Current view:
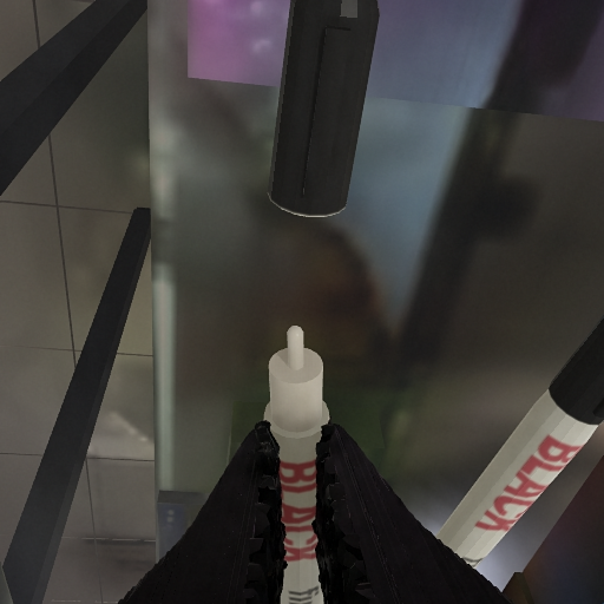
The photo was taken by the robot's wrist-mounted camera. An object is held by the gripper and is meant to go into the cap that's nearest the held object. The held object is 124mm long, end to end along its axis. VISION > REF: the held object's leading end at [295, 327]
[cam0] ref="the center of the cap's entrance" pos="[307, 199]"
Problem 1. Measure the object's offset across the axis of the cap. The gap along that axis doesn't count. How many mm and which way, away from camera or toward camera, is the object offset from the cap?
9 mm toward the camera.
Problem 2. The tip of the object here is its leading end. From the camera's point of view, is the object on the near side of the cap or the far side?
The near side.
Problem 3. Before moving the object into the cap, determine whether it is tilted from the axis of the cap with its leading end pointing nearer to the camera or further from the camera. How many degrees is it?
Nearer, 1 deg
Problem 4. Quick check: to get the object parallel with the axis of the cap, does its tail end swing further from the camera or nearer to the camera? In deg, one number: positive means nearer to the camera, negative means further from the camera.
1
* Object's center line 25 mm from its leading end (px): [297, 452]
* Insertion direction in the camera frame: [0.13, -0.80, -0.59]
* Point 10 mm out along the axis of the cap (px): [297, 263]
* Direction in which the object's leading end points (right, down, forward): [-0.01, -0.80, -0.60]
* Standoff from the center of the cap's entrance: 14 mm
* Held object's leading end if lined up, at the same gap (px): [294, 285]
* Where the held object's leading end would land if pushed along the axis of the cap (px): [309, 236]
